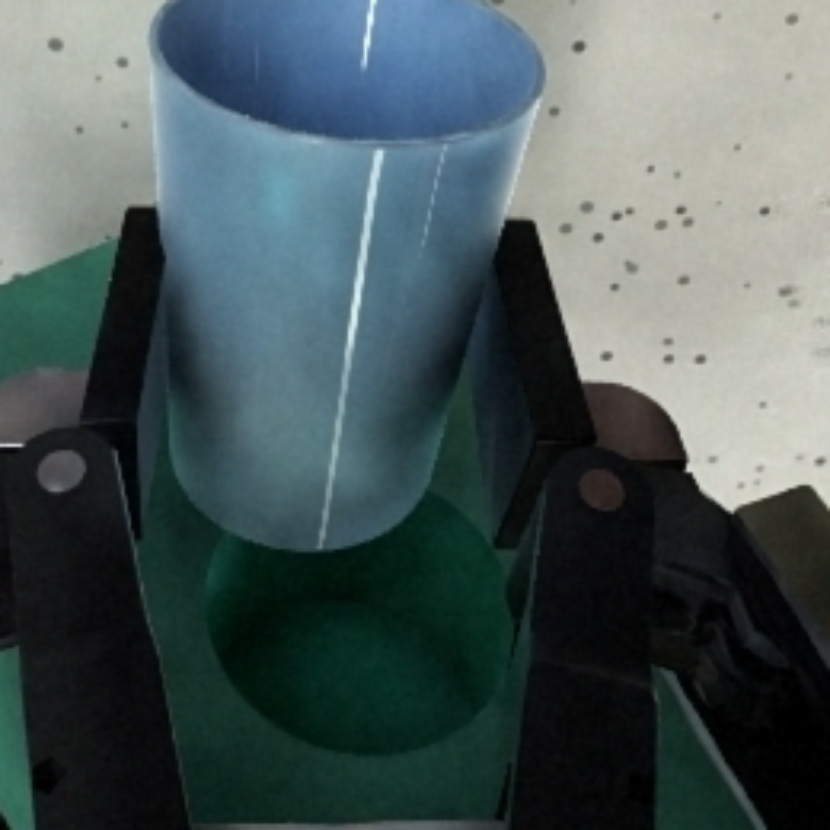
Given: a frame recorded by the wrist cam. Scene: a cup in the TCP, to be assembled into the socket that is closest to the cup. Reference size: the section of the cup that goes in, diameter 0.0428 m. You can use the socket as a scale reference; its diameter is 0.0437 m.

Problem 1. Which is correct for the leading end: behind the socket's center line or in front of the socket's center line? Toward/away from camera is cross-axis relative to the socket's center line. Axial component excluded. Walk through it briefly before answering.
Leading end at (301, 446), socket at (360, 596)
Gap along the axis ≈ 13.4 mm
Pushed straight in, it lands at (294, 509)
Its miss has a component of 75.0 px away from the viewer
Scale that way ≈ 5.99 px/mm
Offset = 75.0 / 5.99 = 12.5 mm
Answer: Behind
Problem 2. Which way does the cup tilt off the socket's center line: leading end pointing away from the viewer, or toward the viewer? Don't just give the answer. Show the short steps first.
If it were straight, the cup would be seen about 41° from end-on
It's seen about 45° from end-on
Its back end leans 45 - 41 = 4° away from the viewer, so its leading end points toward the viewer
Answer: Toward
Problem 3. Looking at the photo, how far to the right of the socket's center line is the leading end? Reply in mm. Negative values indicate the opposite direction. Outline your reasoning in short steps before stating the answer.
Leading end at (301, 446), socket at (360, 596)
Gap along the axis ≈ 13.4 mm
Pushed straight in, it lands at (294, 509)
Its miss has a component of 78.7 px to the left
Scale that way ≈ 6.87 px/mm
Offset = 78.7 / 6.87 = 11.5 mm
Answer: -11.5
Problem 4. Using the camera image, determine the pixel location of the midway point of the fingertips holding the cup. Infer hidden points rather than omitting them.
(321, 258)
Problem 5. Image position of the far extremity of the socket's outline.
(375, 471)
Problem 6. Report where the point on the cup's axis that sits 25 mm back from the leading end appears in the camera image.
(317, 308)
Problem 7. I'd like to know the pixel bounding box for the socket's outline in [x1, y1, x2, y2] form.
[205, 470, 514, 755]
